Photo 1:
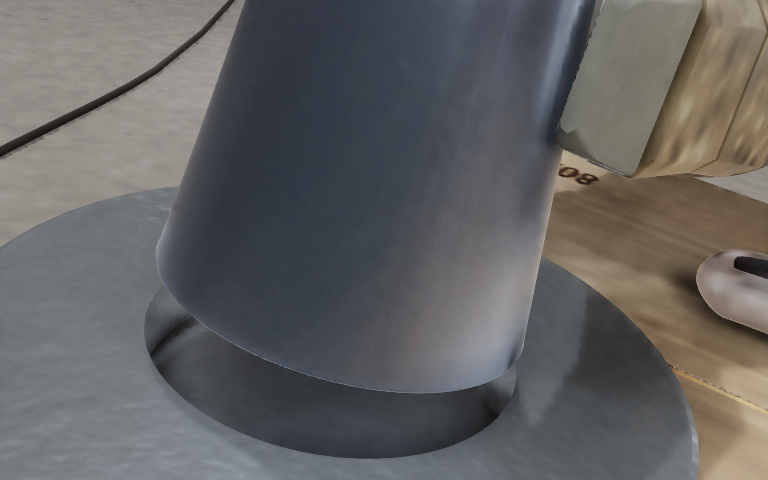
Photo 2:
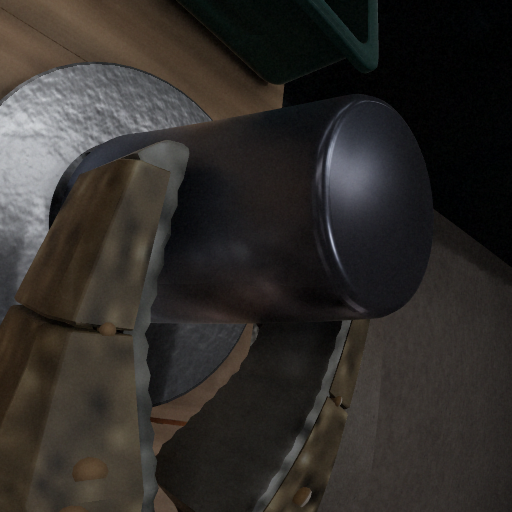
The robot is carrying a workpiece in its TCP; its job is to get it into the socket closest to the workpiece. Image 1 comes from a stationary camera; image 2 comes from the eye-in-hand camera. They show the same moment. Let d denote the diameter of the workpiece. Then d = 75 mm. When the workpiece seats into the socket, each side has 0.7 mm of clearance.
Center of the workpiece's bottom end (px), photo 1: [343, 287]
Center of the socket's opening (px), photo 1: [334, 333]
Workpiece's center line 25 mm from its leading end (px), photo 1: [376, 172]
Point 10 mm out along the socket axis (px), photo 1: [342, 291]
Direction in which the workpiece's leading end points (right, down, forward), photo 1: [-0.26, 0.89, 0.36]
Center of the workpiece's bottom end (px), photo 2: [150, 227]
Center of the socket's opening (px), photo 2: [136, 230]
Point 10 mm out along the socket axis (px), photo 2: [149, 227]
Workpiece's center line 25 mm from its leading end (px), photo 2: [186, 225]
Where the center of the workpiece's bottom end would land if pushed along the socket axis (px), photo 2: [136, 230]
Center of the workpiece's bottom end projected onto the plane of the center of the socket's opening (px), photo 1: [335, 332]
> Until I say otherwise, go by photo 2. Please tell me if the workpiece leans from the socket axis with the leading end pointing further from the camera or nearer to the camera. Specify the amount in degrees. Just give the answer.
5° further
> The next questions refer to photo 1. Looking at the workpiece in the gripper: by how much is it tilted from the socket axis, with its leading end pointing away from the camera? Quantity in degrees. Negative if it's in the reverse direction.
-5
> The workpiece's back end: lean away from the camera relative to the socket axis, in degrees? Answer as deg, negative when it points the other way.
5
